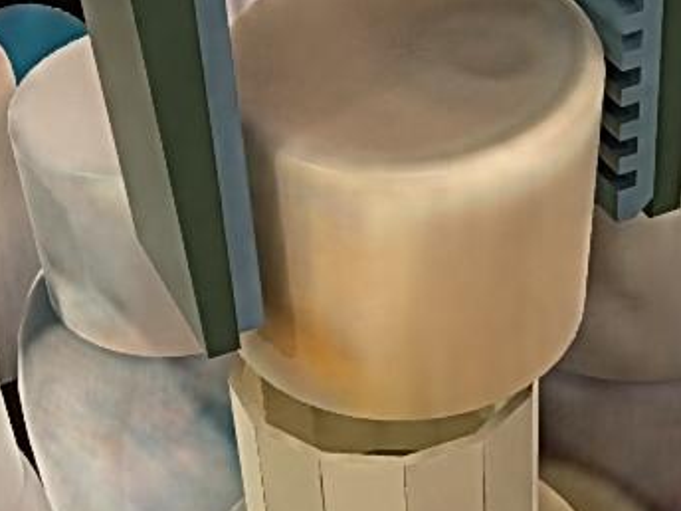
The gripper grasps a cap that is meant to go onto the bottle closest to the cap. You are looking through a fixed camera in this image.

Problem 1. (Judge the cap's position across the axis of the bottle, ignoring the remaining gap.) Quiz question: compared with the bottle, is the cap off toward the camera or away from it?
Away from it

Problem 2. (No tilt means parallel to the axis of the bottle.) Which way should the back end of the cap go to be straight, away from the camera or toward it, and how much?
Away from the camera, 4.5 degrees.

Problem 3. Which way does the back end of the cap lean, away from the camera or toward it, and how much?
Toward the camera, 4.5 degrees.

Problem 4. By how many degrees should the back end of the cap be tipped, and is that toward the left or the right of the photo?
2.2°, toward the left.

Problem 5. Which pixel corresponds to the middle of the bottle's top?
(381, 359)

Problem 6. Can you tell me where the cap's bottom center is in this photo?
(399, 293)

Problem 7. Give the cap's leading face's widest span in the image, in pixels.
361 px

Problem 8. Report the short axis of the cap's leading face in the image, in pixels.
244 px

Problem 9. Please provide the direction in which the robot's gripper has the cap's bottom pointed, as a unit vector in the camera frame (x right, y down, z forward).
[0.13, 0.69, 0.71]

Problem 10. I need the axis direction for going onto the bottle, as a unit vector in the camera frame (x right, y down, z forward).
[0.16, 0.74, 0.65]

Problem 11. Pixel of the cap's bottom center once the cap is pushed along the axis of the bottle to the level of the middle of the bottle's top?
(401, 323)

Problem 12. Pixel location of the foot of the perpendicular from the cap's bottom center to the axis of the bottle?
(379, 329)

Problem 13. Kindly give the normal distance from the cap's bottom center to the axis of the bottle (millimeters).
6.4 mm
